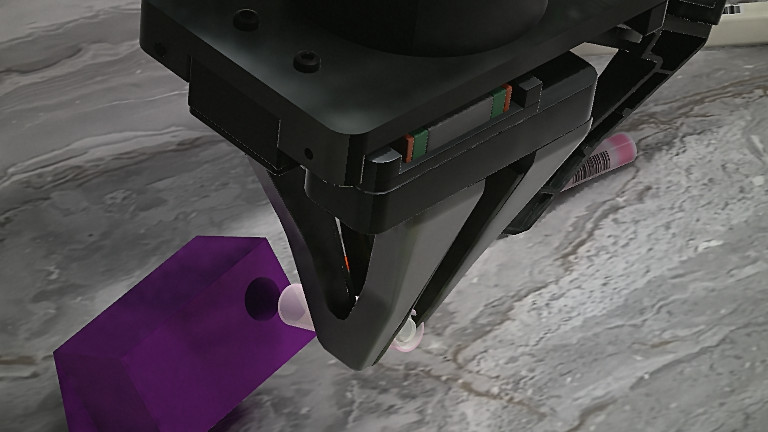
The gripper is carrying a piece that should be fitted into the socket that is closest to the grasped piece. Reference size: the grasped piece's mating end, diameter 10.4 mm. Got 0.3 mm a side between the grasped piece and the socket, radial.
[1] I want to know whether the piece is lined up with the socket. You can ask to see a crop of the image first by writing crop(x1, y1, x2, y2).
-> crop(220, 230, 340, 350)
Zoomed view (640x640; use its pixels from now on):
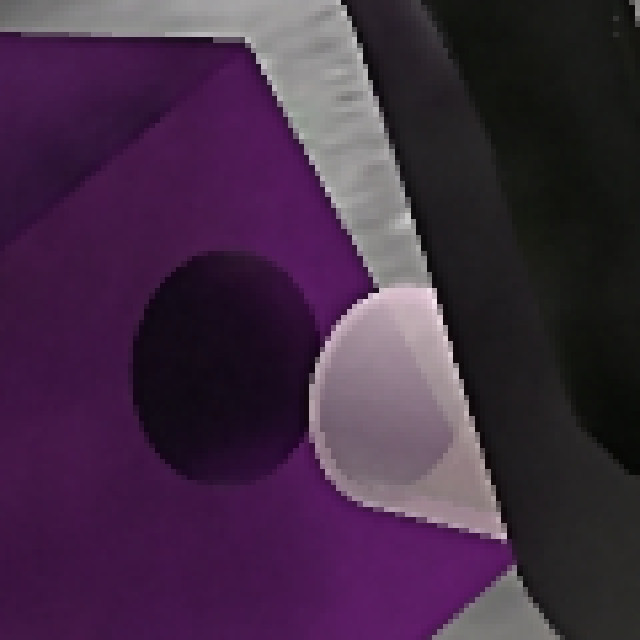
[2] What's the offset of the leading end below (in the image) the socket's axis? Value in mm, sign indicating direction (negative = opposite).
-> 0.8
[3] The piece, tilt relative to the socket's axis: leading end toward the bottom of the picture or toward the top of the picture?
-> up
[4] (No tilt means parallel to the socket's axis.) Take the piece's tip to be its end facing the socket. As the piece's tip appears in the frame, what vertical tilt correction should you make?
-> Tip tilted down
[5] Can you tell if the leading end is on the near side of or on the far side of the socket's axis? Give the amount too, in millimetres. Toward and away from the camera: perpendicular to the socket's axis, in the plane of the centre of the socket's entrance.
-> 3.2 mm to the far side
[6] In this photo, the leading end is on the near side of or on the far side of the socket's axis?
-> far side
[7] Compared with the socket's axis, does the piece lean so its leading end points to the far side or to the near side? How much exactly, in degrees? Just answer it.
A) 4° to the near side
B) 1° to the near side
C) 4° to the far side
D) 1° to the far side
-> A
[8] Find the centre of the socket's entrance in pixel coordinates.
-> (227, 368)
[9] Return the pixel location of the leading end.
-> (393, 396)
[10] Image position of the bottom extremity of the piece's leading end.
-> (378, 507)
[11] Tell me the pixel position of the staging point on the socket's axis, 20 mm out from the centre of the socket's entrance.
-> (493, 384)
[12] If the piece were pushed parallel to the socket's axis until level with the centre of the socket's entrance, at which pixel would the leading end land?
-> (282, 389)
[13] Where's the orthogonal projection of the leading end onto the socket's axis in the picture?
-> (339, 375)
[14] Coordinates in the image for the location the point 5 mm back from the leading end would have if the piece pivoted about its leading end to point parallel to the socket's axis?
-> (460, 400)
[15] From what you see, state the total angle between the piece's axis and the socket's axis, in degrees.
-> 7
